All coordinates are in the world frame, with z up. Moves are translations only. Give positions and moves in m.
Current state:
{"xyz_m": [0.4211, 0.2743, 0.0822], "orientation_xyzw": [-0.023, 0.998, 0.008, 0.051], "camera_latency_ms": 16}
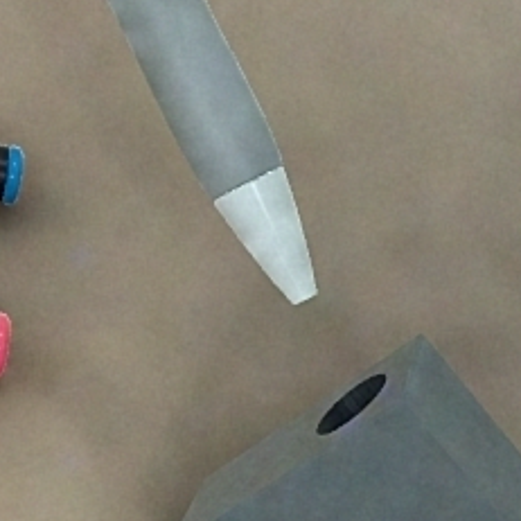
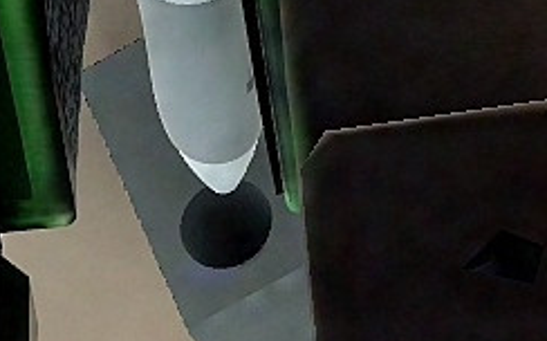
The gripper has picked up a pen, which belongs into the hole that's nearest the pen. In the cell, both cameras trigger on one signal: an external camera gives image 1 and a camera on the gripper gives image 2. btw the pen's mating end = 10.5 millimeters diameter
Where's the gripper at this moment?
[0.4211, 0.2743, 0.0822]
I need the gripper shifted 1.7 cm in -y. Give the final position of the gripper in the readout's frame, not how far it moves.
[0.4211, 0.2573, 0.0822]
